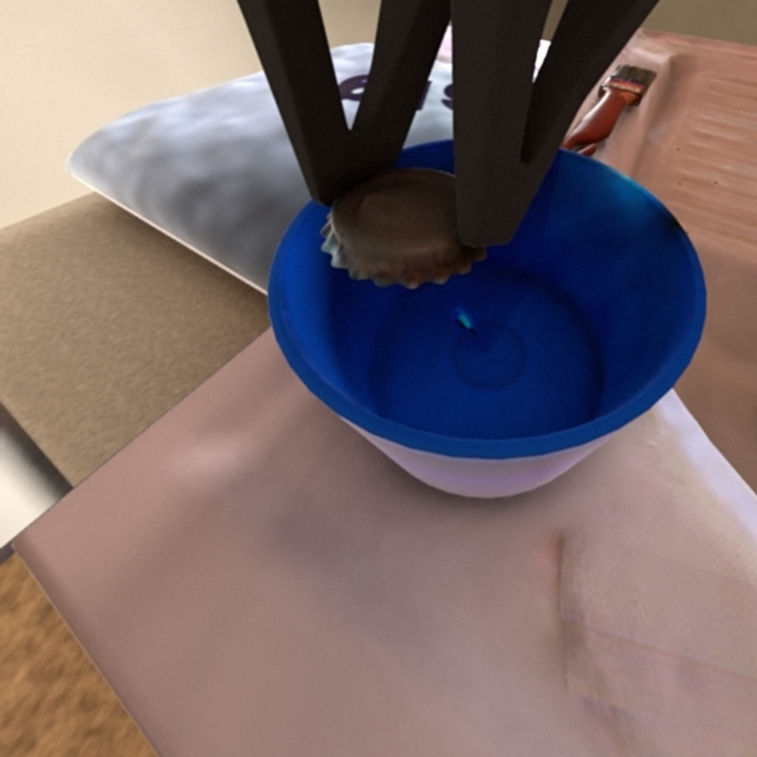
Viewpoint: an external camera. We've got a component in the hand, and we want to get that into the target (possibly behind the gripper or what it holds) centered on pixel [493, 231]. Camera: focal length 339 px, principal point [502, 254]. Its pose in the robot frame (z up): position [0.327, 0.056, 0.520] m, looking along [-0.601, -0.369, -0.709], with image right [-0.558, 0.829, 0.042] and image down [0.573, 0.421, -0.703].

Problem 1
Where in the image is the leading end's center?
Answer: [413, 225]
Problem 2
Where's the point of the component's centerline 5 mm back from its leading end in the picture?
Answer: [411, 205]
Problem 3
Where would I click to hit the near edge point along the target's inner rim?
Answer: [531, 437]
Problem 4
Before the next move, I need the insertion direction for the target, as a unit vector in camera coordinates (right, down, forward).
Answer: [-0.04, 0.70, 0.71]
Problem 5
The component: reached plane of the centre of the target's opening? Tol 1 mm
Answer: no
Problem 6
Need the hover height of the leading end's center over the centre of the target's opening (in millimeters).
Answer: 8.6
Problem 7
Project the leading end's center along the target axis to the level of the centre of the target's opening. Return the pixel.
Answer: [418, 255]
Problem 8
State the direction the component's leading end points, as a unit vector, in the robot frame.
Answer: [0.07, -0.02, -1.00]
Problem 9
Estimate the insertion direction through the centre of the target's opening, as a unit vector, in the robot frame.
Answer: [0.00, 0.00, -1.00]
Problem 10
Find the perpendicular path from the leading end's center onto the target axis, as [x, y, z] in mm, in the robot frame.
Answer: [-16.4, 8.5, 0.0]
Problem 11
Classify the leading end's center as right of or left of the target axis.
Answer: left
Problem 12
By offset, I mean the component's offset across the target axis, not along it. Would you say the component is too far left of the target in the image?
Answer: Yes
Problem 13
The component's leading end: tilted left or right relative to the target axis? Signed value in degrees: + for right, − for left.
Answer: -4
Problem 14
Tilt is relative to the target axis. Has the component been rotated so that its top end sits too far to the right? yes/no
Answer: yes
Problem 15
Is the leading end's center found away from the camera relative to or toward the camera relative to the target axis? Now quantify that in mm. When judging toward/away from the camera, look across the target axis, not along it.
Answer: 6.5 mm toward
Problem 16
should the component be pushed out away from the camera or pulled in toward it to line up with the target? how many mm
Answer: pushed out away from the camera, 6.5 mm
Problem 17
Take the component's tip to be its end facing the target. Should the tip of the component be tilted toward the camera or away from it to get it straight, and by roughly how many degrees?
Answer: Away from the camera, 2°
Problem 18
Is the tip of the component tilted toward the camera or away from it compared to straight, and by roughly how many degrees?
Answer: Toward the camera, 2°
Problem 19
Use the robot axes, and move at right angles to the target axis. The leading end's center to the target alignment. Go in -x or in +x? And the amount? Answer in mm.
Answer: 16.4 mm -x
